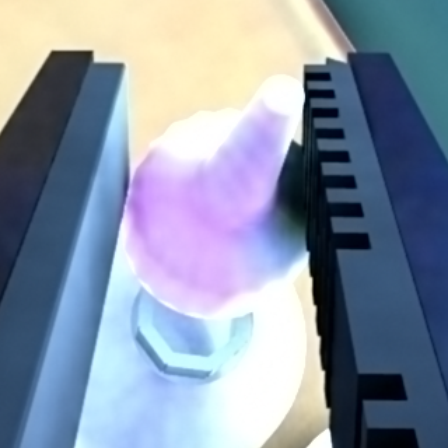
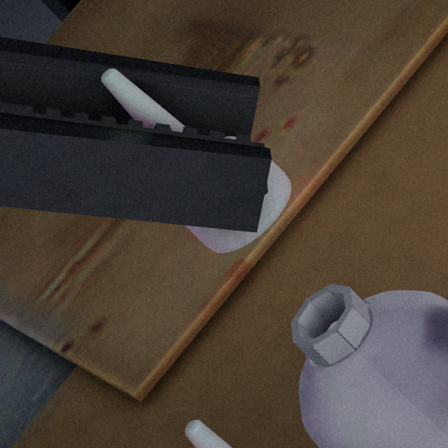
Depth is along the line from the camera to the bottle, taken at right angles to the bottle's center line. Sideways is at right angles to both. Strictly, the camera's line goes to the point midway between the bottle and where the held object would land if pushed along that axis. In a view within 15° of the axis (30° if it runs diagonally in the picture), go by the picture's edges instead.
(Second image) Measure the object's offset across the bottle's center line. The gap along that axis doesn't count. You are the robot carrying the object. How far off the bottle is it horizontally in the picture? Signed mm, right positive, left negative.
+3.1 mm

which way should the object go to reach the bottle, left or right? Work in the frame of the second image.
left
